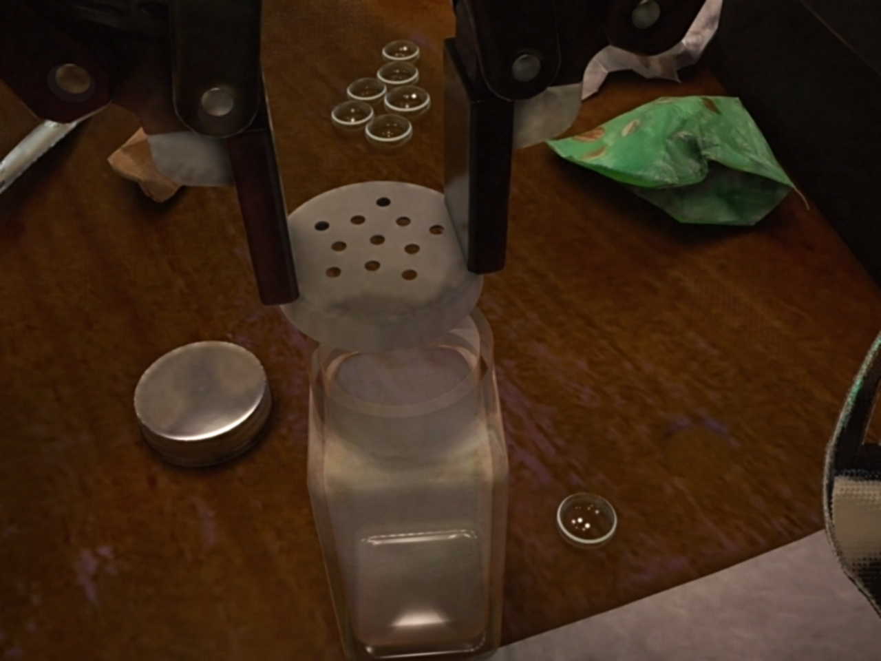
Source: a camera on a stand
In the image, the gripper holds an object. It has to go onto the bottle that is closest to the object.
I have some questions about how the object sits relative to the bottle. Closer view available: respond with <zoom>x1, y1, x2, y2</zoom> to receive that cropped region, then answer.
<zoom>170, 30, 590, 450</zoom>
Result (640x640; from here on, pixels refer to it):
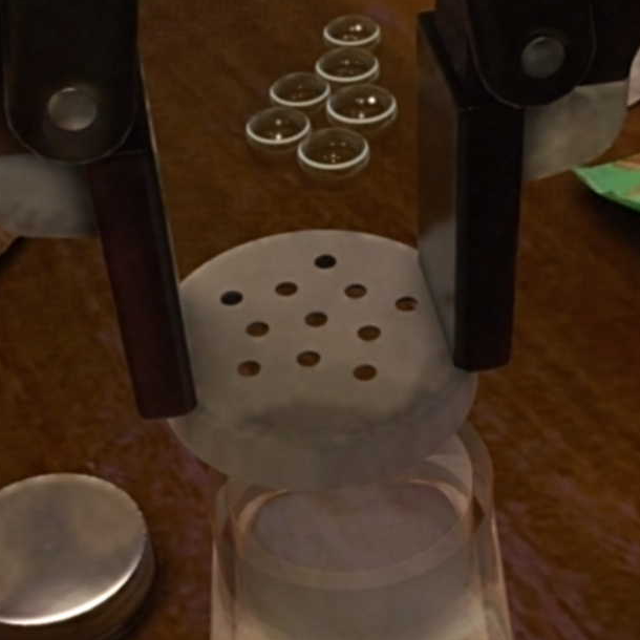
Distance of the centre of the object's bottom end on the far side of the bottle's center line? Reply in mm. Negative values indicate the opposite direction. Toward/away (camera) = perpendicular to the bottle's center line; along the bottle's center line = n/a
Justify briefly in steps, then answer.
Bottom at (319, 377), bottle at (349, 477)
Gap along the axis ≈ 11.4 mm
Pushed straight on, it lands at (325, 440)
Its miss has a component of 39.5 px further from the camera
Scale that way ≈ 5.41 px/mm
Offset = 39.5 / 5.41 = 7.3 mm
Final answer: 7.3
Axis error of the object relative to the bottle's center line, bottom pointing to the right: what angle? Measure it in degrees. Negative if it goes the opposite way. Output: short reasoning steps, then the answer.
Bottom at (319, 377)
10 mm back along its center line: (314, 317)
If it were straight, that would be at (313, 317)
The difference has a component of 0.9 px to the right
At about 8.14 px/mm, that's 0.9 / 8.14 = 0.1 mm
Its top leans asin(0.1 / 10) = 1° that way, so its bottom points to the left
Final answer: -1
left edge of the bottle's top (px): (204, 490)
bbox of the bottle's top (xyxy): [207, 380, 493, 589]
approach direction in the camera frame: [0.02, 0.70, 0.72]
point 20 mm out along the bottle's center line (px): (340, 363)
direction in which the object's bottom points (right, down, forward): [0.01, 0.70, 0.71]
